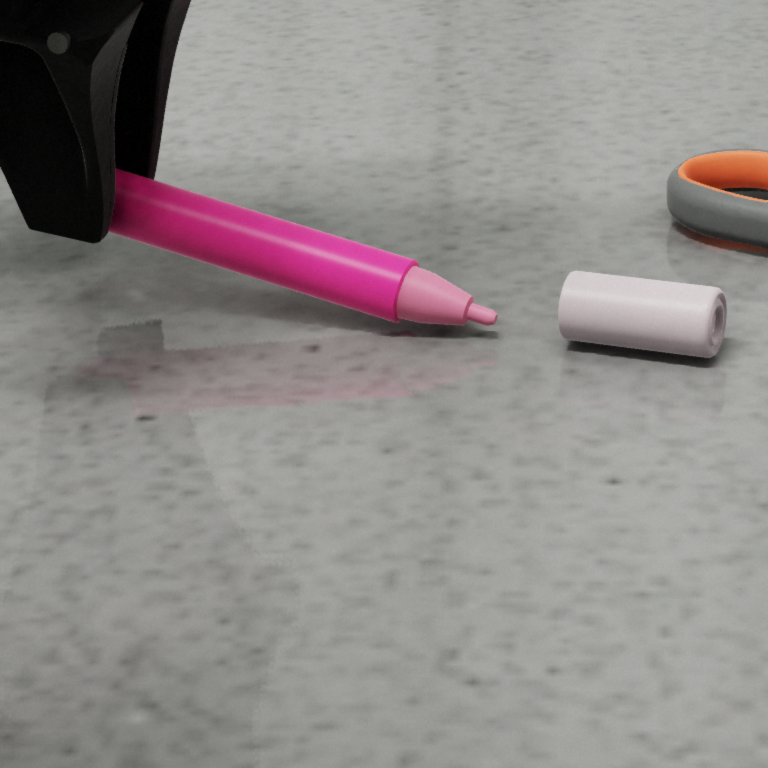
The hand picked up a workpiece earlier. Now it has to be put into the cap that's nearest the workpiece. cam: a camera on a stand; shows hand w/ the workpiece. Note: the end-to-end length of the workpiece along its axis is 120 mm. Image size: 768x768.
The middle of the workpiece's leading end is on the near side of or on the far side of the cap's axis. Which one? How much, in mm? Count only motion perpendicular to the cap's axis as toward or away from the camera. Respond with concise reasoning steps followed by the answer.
Leading end at (495, 319), cap at (570, 305)
Gap along the axis ≈ 16.9 mm
Pushed straight in, it lands at (563, 328)
Its miss has a component of 3.9 px to the near side
Scale that way ≈ 1.4 px/mm
Offset = 3.9 / 1.4 = 2.8 mm
So: near side, 2.8 mm
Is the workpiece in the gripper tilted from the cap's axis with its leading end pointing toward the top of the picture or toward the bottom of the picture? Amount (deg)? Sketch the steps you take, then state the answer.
Leading end at (495, 319)
50 mm back along its center line: (302, 259)
If it were straight, that would be at (304, 295)
The difference has a component of 35.1 px toward the top of the picture
At about 4.14 px/mm, that's 35.1 / 4.14 = 8.5 mm
Its back end leans asin(8.5 / 50) = 10° that way, so its leading end points toward the bottom of the picture
So: down, 10°
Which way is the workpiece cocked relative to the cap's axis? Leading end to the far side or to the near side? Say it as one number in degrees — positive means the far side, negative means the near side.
7
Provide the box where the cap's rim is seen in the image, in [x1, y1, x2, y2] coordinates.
[559, 274, 580, 335]
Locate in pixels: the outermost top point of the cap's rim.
(574, 274)
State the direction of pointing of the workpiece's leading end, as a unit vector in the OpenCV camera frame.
[0.91, 0.30, -0.27]
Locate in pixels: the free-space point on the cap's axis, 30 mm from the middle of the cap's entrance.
(451, 290)
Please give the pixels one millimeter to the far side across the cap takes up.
1.4
